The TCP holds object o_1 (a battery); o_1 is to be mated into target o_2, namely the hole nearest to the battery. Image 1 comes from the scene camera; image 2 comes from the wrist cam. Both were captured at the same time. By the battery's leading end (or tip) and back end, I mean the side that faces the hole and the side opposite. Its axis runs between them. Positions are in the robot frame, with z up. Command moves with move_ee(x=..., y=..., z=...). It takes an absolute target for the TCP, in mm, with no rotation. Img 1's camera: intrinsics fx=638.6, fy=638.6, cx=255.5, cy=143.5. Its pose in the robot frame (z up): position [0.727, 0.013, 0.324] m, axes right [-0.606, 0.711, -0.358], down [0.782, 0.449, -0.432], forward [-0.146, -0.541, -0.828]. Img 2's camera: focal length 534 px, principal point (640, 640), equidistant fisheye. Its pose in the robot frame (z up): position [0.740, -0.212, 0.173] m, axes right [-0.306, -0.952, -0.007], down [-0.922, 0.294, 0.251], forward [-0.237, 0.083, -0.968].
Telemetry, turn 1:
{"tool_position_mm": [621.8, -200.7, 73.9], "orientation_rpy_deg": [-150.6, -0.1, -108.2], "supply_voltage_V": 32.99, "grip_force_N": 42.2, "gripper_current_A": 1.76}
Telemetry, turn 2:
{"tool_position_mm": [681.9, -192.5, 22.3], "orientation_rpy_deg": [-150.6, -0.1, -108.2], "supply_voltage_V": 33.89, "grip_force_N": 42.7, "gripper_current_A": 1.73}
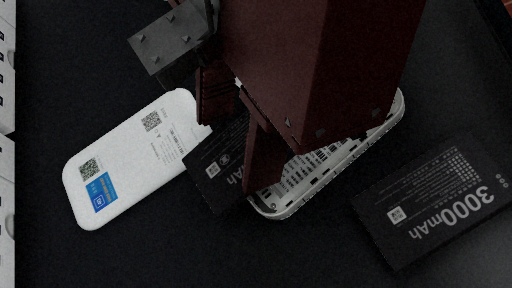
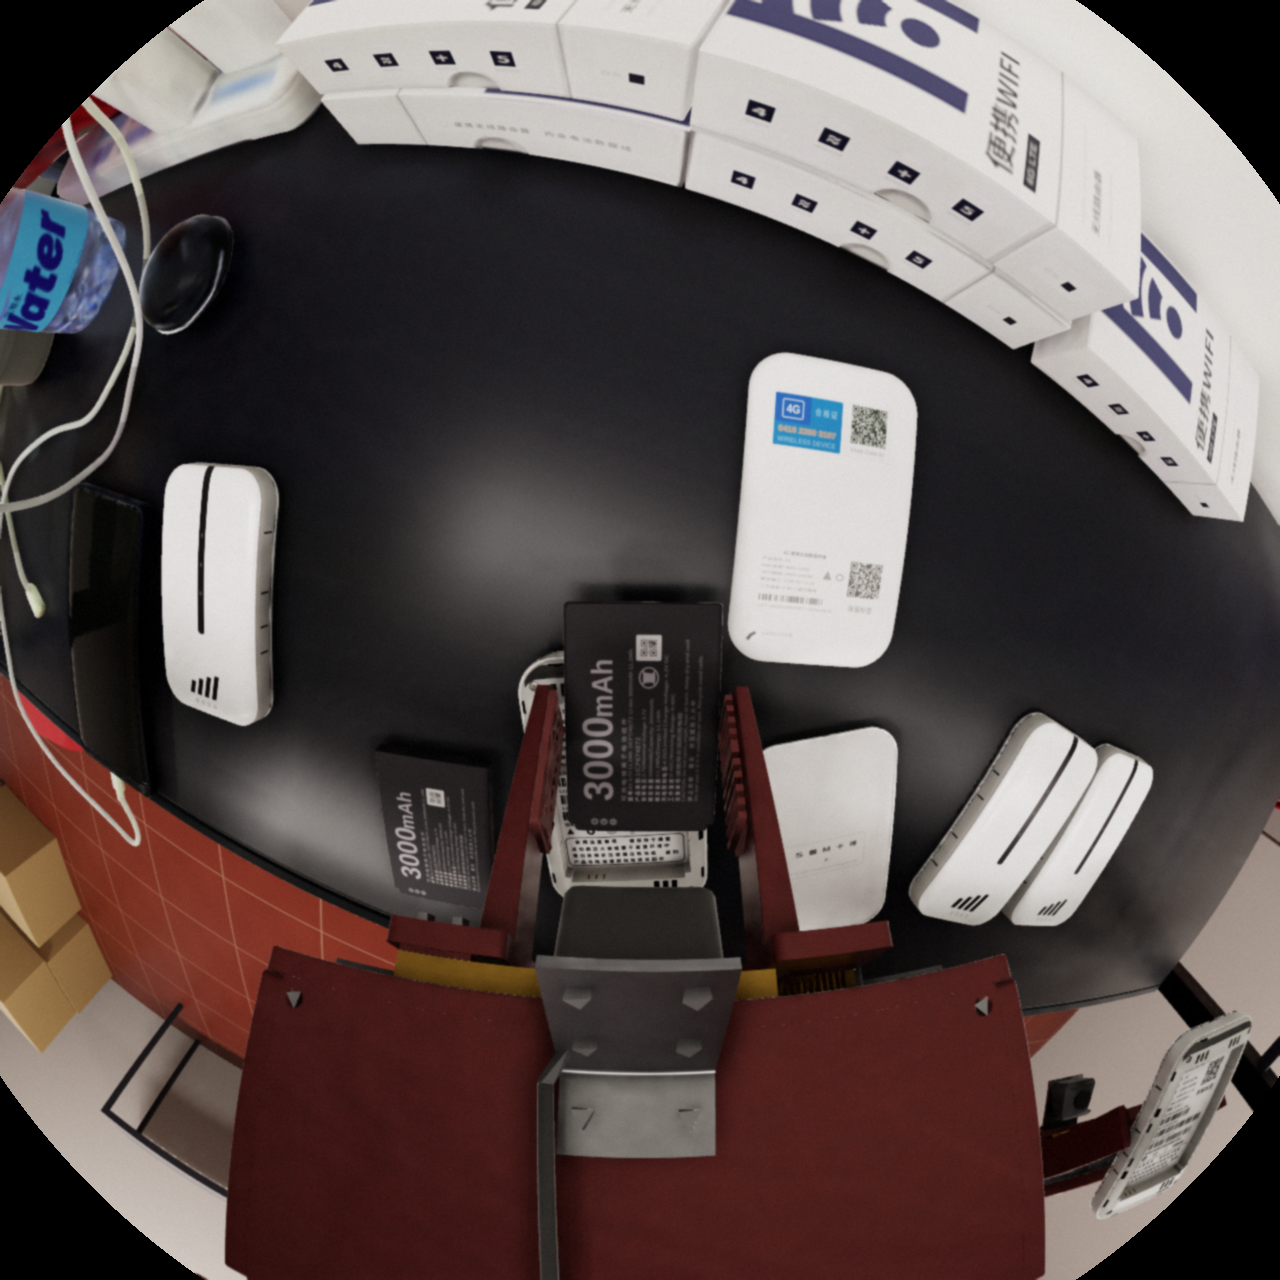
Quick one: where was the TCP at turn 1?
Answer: [621.8, -200.7, 73.9]
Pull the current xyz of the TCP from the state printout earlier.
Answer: [681.9, -192.5, 22.3]
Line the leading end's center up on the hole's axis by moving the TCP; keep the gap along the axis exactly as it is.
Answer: move_ee(x=652.4, y=-174.5, z=22.3)
